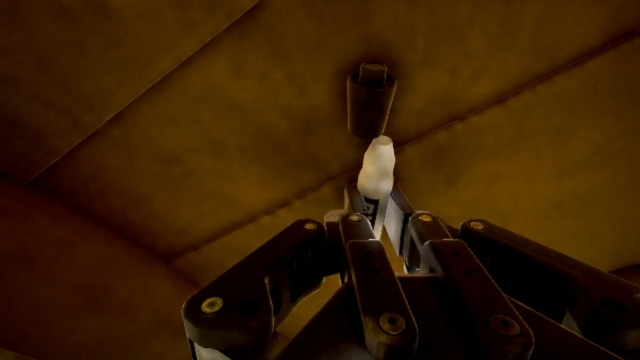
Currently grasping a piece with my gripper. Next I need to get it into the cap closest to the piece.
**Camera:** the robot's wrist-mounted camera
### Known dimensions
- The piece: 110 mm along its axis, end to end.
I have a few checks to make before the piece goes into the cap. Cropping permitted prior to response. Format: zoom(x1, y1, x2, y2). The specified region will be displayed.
zoom(310, 110, 450, 250)
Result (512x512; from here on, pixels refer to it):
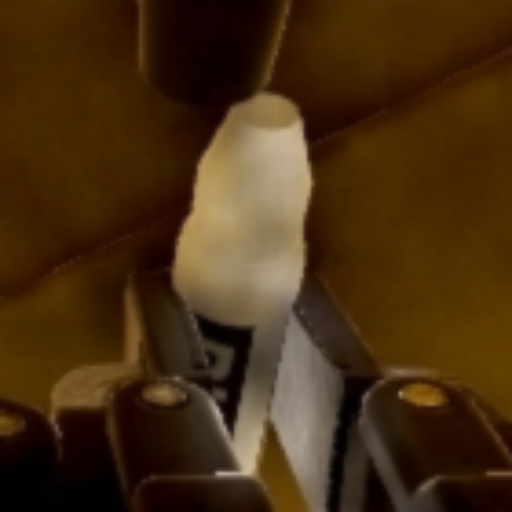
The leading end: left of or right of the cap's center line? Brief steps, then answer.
Leading end at x=266, y=111, cap at x=204, y=71
Gap along the axis ≈ 5.3 mm
Pushed straight in, it lands at x=272, y=73
Its miss has a component of 68.4 px right
Scale that way ≈ 8.52 px/mm
Offset = 68.4 / 8.52 = 8.0 mm
So: Right
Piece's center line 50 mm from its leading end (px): x=216, y=387
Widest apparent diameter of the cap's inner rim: 125 px
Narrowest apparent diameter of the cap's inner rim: 65 px
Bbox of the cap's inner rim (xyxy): [142, 39, 266, 105]
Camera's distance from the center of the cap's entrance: 13.8 cm
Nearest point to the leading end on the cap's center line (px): x=199, y=108
